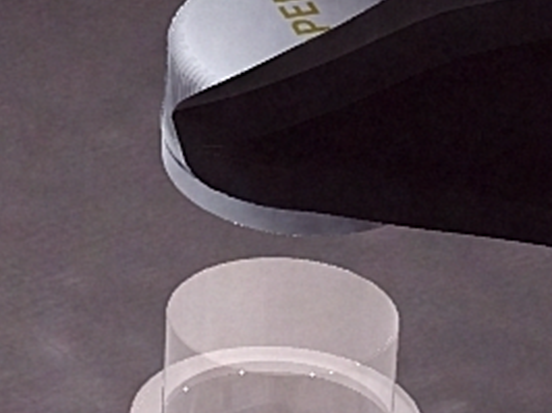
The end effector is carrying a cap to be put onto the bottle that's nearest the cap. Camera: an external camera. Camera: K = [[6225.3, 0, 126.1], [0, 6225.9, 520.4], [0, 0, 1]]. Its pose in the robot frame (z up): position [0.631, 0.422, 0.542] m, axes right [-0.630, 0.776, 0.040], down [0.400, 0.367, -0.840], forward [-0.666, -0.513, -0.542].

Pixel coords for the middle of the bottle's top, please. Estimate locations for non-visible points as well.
(283, 313)

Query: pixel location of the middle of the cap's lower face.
(304, 159)

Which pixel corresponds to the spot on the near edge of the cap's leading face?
(299, 237)

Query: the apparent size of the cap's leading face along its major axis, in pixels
285 px

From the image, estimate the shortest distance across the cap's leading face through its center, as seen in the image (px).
153 px

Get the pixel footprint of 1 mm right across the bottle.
9.5

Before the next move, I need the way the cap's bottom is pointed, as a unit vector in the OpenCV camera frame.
[-0.04, 0.81, 0.59]

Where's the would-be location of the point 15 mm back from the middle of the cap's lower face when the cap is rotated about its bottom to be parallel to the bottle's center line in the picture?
(312, 32)

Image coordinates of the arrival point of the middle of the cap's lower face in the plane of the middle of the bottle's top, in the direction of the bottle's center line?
(296, 281)

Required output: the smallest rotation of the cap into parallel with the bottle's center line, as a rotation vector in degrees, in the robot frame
[2, -2, 0]

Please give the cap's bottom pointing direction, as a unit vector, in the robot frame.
[-0.04, -0.03, -1.00]

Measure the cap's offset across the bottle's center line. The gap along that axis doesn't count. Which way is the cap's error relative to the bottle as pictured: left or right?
Right

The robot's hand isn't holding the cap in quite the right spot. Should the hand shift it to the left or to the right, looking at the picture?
It should shift it to the left.

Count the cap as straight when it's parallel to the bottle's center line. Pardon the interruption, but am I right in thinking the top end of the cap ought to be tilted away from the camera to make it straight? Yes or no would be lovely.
Yes

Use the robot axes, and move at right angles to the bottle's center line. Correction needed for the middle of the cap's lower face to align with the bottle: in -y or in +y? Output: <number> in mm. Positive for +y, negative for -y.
+3.1

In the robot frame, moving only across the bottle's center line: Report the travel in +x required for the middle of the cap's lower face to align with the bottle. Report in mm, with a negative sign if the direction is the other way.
+6.3

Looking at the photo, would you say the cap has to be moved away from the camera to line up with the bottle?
No

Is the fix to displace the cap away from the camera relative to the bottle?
No
